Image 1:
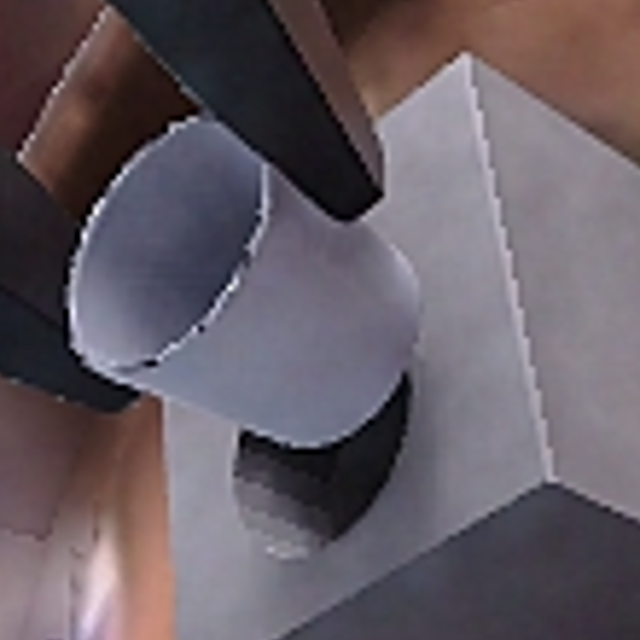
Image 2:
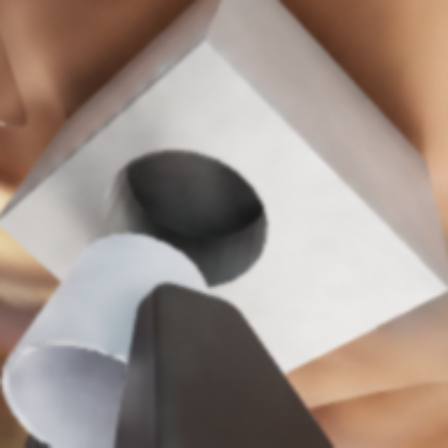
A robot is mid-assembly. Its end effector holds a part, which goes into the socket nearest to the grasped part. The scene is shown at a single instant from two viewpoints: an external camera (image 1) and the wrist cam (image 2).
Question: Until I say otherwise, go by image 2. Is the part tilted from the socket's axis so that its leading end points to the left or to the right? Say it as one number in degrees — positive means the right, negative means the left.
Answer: 1
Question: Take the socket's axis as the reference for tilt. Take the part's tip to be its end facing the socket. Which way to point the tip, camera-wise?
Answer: Away from the camera.
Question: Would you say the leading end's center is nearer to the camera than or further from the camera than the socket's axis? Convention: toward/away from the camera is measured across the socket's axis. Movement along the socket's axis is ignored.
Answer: further
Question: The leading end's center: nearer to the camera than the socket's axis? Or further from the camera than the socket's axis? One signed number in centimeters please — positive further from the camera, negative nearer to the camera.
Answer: 0.81
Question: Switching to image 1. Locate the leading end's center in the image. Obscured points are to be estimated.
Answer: (338, 345)
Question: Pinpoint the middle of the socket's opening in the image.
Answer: (318, 431)
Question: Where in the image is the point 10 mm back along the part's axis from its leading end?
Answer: (252, 294)
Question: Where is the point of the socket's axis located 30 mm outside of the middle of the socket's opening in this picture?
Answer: (24, 303)
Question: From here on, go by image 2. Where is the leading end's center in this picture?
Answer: (142, 286)
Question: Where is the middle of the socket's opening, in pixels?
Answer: (183, 222)
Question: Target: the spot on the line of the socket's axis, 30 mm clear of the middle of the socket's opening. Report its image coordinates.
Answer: (124, 404)
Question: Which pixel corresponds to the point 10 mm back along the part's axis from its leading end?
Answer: (119, 344)
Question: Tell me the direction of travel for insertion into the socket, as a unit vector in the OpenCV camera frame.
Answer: [0.24, -0.45, 0.86]
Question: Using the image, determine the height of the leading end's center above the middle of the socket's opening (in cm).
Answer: 0.52
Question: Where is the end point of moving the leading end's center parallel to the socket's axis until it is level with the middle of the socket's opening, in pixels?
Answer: (151, 261)
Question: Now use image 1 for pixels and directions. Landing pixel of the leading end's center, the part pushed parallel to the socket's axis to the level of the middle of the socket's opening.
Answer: (383, 367)
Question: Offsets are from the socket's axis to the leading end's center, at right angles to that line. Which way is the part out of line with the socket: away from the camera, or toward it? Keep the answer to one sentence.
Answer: It is out of line toward the camera.
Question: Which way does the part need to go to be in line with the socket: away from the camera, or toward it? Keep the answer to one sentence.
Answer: It needs to go away from the camera.
